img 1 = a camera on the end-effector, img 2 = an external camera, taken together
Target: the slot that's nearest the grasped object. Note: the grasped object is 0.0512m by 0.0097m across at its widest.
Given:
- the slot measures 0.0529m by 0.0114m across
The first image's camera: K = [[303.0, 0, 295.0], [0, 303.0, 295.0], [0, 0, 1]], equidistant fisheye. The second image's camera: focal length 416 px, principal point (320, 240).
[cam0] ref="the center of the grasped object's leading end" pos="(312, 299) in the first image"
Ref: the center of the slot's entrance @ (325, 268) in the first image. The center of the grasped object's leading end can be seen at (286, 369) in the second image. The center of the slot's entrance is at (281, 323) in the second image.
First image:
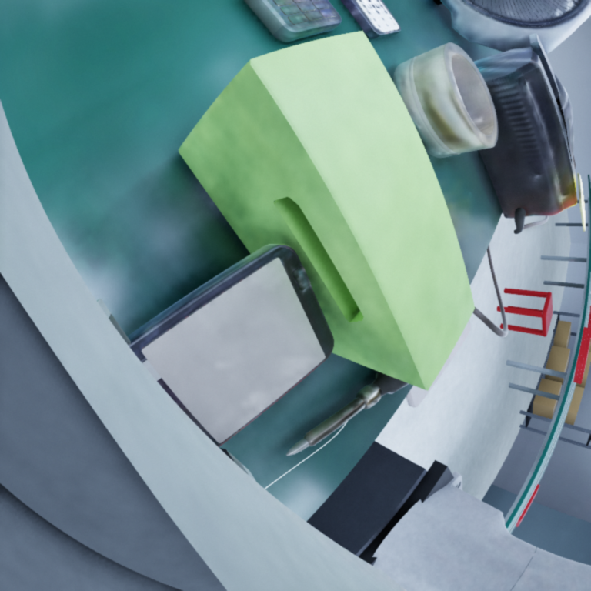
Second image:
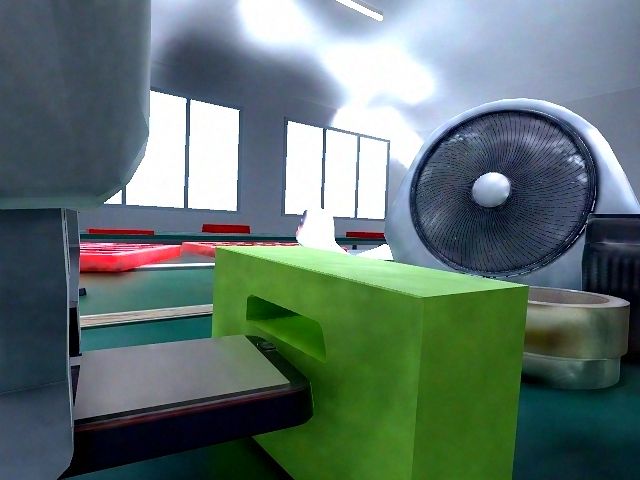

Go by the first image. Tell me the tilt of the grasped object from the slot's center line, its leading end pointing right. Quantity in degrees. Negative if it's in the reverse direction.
8

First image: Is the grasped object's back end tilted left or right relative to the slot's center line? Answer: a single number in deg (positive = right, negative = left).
-8

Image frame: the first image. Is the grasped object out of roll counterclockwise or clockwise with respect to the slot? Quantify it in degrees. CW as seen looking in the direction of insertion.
1° clockwise

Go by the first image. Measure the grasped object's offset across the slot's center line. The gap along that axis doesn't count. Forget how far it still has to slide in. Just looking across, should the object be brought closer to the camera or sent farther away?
closer

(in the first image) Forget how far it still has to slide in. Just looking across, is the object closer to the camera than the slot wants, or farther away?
farther away

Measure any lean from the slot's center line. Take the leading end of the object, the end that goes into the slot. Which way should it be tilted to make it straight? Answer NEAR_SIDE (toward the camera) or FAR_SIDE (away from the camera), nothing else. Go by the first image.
NEAR_SIDE

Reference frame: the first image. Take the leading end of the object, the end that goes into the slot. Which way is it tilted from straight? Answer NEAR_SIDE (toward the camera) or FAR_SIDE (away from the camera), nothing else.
FAR_SIDE
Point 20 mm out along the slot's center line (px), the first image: (283, 311)
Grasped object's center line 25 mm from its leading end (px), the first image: (258, 340)
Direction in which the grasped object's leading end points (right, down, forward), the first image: [0.74, -0.54, 0.39]
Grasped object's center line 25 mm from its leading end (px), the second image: (206, 381)
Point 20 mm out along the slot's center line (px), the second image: (226, 330)
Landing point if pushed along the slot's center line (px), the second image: (298, 366)
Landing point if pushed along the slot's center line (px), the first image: (320, 291)

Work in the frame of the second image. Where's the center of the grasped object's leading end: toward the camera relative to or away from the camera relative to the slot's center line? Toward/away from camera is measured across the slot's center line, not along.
Toward

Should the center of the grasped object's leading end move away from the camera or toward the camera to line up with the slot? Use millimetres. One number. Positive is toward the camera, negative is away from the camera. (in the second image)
-7.0
